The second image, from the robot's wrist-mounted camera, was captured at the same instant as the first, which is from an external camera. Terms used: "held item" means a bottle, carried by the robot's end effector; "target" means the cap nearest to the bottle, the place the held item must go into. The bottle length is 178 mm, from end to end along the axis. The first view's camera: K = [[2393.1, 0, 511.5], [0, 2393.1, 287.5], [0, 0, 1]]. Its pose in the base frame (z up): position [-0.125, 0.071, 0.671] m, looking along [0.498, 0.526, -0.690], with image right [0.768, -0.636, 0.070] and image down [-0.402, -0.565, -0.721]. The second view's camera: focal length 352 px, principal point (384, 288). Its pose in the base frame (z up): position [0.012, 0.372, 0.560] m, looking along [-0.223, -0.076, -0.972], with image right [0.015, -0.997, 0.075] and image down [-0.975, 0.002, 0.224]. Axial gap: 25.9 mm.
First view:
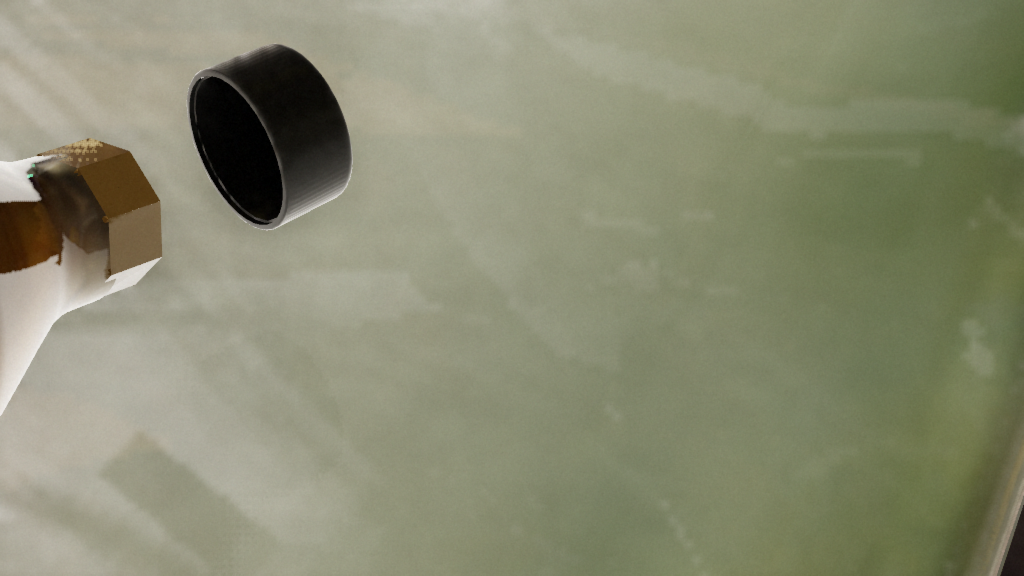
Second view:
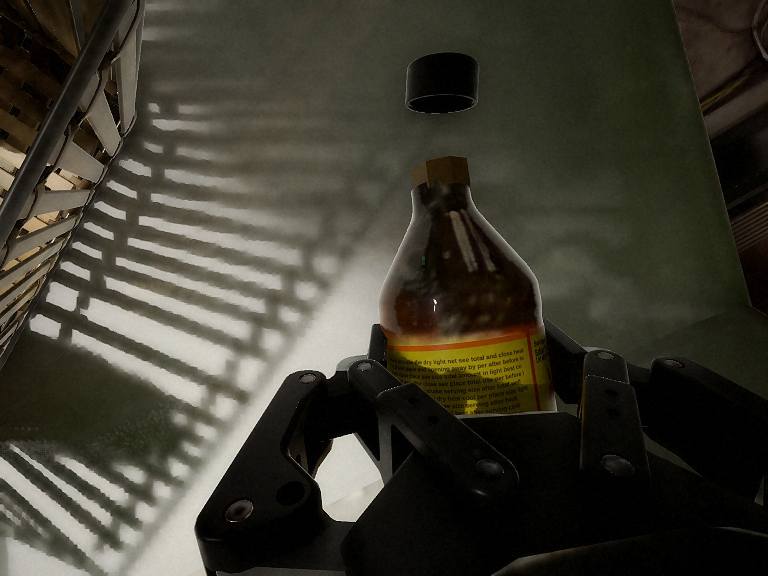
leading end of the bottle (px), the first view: (113, 211)
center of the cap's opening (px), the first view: (236, 151)
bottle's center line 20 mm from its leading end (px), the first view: (21, 241)
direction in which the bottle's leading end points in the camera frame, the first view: [0.63, -0.27, 0.73]
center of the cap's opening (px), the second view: (440, 104)
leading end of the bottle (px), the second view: (439, 167)
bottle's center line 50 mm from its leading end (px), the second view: (455, 277)
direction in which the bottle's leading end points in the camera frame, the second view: [-0.14, -0.99, 0.03]
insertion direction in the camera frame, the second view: [0.01, -0.98, -0.22]
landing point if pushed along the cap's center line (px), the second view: (442, 104)
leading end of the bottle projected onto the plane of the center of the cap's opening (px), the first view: (239, 154)
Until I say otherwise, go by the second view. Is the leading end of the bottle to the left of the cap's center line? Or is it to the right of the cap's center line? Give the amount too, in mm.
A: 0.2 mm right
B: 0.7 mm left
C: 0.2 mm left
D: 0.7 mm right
D
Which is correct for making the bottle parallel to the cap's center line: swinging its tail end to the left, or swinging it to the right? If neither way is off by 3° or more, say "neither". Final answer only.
left
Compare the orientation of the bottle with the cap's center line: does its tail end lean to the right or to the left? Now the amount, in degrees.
right, 11°
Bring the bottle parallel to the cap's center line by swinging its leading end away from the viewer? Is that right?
no
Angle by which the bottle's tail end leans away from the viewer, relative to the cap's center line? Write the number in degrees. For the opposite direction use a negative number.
-13
